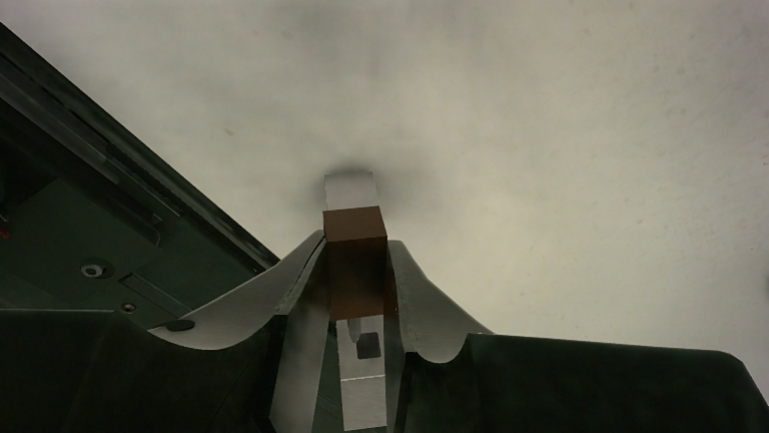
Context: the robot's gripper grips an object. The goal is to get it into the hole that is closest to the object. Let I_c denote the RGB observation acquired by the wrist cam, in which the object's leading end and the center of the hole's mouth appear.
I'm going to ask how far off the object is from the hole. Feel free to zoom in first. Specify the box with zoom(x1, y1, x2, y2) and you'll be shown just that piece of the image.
zoom(270, 250, 410, 390)
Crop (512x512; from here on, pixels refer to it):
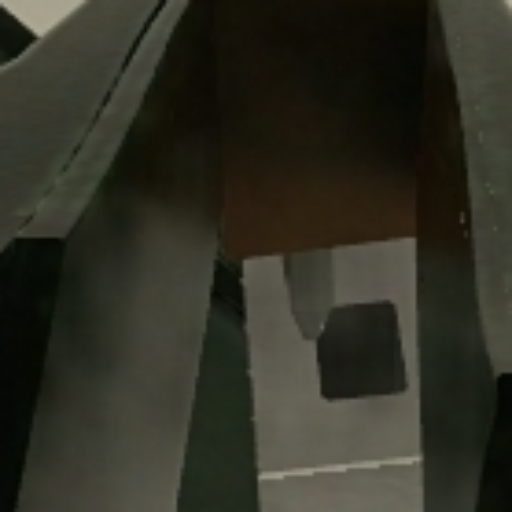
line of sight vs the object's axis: 35 degrees
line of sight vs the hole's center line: 34 degrees
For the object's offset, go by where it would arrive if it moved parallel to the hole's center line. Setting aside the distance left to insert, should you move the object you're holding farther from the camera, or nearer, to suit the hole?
Farther
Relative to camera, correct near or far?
Far
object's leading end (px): (308, 326)
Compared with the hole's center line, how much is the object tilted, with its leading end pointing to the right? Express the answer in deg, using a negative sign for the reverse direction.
-1
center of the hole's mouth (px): (359, 349)
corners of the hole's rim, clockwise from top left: (311, 308), (394, 299), (409, 392), (321, 401)
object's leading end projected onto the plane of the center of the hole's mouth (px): (310, 393)
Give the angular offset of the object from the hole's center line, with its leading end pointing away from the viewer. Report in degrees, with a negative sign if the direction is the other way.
0
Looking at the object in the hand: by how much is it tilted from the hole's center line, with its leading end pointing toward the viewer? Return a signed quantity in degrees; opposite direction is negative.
0
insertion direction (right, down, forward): [-0.02, 0.75, 0.66]
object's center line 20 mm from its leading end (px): (306, 191)
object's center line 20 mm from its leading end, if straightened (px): (302, 192)
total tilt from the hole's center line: 1 degree
